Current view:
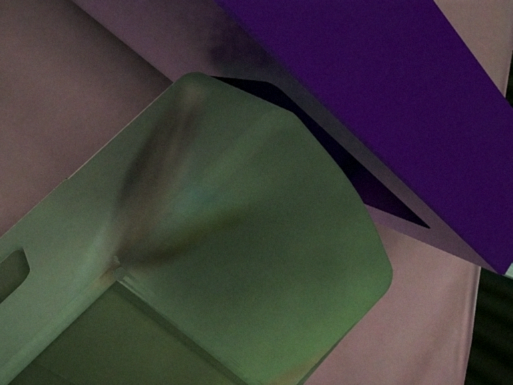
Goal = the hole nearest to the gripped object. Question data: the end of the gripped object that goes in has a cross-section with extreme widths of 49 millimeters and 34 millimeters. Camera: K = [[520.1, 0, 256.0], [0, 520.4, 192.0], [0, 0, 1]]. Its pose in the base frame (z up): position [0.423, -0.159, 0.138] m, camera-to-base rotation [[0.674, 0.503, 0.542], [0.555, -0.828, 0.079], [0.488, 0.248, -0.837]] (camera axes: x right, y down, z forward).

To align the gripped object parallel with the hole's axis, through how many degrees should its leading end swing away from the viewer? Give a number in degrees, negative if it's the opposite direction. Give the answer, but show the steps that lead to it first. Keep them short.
If it were straight, the gripped object would be seen about 80° from end-on
It's seen about 76° from end-on
Its tail end leans 80 - 76 = 4° toward the viewer, so its leading end points away from the viewer
Answer: -4
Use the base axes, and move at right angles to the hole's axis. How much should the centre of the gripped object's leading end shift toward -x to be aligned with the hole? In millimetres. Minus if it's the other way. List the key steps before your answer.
Move to the right ≈ -0.9 mm, along [0.81, 0.00, 0.58]
Move away from the viewer ≈ 11.2 mm, along [0.58, 0.00, -0.81]
x: -0.9 × 0.81 + 11.2 × 0.58 = 5.8 mm
Answer: -5.8
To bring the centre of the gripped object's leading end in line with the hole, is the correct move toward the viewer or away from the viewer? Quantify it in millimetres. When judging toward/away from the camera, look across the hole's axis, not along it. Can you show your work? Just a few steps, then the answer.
Leading end at [307, 164], hole at [310, 150]
Gap along the axis ≈ 5.0 mm
Pushed straight in, it lands at [321, 143]
Its miss has a component of 11.6 px toward the viewer
Scale that way ≈ 1.03 px/mm
Offset = 11.6 / 1.03 = 11.3 mm
Answer: away, 11.3 mm
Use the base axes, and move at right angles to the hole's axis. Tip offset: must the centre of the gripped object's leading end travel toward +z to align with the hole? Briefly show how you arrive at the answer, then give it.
Move to the right ≈ -0.9 mm, along [0.81, 0.00, 0.58]
Move away from the viewer ≈ 11.2 mm, along [0.58, 0.00, -0.81]
z: -0.9 × 0.58 + 11.2 × -0.81 = -9.6 mm
Answer: no
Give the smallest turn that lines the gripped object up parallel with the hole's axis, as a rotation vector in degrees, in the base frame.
[-4, 0, 12]
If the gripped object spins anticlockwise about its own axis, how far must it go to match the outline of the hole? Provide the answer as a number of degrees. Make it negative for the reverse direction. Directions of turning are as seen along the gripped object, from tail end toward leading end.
8
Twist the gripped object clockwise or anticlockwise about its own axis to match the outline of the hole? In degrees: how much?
anticlockwise, 8°
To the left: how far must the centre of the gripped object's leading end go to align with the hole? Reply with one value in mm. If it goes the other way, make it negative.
0.9
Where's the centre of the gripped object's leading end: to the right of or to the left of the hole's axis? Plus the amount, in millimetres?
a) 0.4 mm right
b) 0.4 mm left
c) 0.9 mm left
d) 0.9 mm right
d
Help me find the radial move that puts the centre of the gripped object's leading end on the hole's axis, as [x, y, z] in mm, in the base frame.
[5.8, 0.0, -9.7]
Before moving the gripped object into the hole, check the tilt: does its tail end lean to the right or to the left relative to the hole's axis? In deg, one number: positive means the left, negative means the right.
12
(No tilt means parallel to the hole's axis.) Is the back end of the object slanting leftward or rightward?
It slants leftward.
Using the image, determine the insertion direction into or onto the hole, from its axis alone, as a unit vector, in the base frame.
[0.00, 1.00, 0.00]
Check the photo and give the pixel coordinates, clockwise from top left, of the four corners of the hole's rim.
[192, 73], [272, 82], [434, 231], [333, 191]
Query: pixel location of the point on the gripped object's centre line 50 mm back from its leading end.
[116, 352]
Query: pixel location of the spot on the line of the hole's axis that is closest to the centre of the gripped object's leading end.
[298, 169]
